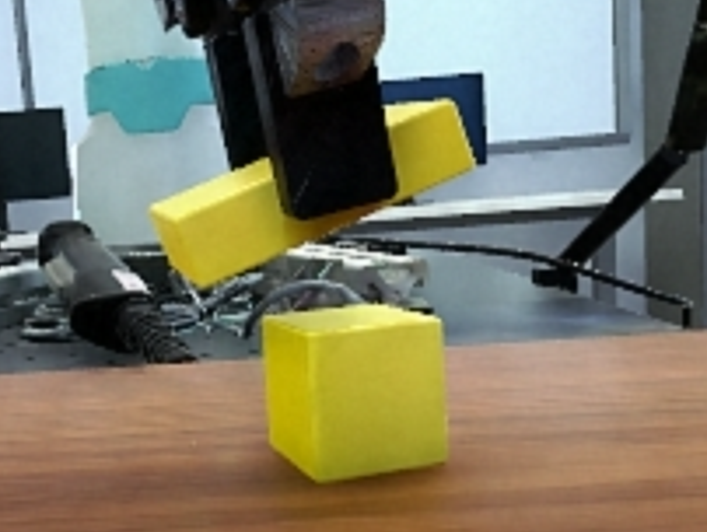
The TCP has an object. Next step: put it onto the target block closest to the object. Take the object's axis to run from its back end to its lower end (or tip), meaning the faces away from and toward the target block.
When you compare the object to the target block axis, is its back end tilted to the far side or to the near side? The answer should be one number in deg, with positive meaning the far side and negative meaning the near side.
-12
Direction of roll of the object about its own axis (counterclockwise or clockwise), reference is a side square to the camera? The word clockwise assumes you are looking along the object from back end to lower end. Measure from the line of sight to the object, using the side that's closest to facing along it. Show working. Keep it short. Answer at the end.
Across its lower end, its midline runs from [185, 279] to [441, 166]
Square to the camera, that would run from [182, 269] to [458, 170]
So it's rolled about 18° counterclockwise
Answer: counterclockwise
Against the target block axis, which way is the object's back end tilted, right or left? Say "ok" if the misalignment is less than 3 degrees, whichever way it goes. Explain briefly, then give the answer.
Lower end at [316, 221]
10 mm back along its center line: [300, 176]
If it were straight, that would be at [313, 173]
The difference has a component of 12.9 px left
At about 4.9 px/mm, that's 12.9 / 4.9 = 2.6 mm
Its back end leans asin(2.6 / 10) = 15° that way, so its lower end points right
Answer: left
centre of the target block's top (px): [346, 315]
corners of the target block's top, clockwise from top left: [258, 315], [380, 302], [446, 316], [305, 332]
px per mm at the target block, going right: 4.9
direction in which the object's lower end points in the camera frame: [0.36, 0.90, 0.24]
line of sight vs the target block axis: 82 degrees
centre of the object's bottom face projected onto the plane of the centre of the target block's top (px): [322, 316]
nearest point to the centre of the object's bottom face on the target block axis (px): [341, 219]
